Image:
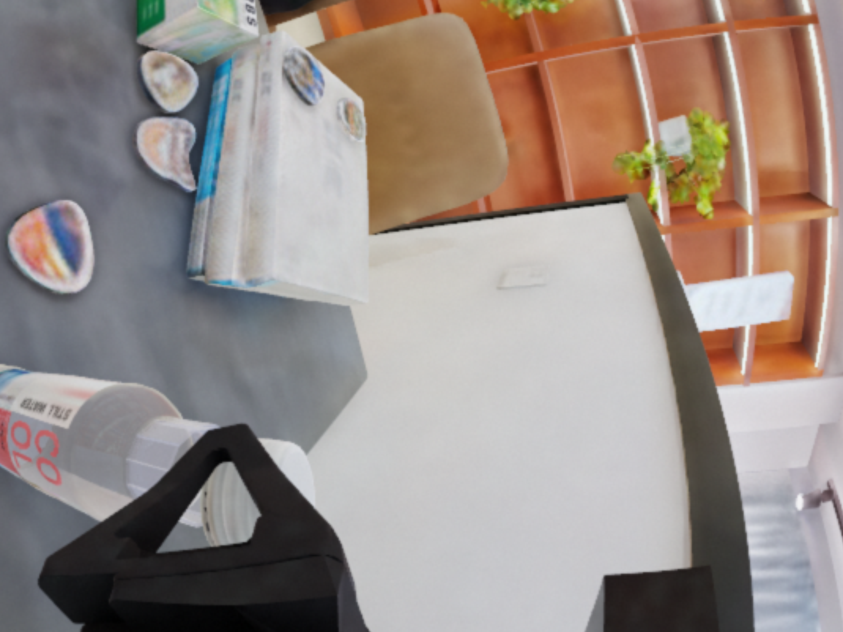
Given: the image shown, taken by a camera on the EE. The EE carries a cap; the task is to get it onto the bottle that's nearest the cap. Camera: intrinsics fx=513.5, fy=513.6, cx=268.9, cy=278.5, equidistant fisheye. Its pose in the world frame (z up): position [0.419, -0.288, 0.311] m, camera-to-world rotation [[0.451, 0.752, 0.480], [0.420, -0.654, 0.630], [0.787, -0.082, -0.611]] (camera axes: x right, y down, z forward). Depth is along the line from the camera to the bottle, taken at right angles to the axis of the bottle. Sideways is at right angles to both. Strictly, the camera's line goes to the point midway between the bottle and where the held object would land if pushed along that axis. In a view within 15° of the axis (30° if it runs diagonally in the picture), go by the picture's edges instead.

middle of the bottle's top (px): (206, 476)
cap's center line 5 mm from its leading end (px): (242, 501)
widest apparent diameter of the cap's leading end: 110 px
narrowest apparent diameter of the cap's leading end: 53 px
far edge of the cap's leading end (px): (252, 507)
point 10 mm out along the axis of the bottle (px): (228, 481)
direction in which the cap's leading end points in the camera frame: [-0.92, 0.16, 0.36]
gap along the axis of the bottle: 5.7 mm
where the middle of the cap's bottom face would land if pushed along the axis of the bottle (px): (216, 497)
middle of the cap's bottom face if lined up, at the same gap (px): (218, 479)
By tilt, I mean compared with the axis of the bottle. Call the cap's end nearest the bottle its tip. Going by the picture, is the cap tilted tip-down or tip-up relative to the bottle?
tip-down
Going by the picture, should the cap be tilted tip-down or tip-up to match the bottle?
tip-up
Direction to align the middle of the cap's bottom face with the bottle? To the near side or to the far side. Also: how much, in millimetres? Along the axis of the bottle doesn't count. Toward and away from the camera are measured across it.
near side, 7.7 mm
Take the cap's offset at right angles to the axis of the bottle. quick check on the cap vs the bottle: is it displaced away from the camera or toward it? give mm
away from the camera, 7.7 mm
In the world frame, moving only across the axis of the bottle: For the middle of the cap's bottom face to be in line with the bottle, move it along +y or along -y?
+y
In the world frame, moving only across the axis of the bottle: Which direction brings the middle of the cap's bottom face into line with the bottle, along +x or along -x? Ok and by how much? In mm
-x, 9.5 mm
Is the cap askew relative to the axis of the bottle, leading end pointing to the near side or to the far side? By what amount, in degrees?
near side, 13 deg
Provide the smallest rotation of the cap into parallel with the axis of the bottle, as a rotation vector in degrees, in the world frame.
[15, -7, 0]
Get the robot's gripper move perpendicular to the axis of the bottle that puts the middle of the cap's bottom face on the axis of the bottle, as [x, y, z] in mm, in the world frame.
[-9.5, 3.0, 0.0]
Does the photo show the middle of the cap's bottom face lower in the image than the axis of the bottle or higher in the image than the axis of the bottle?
lower
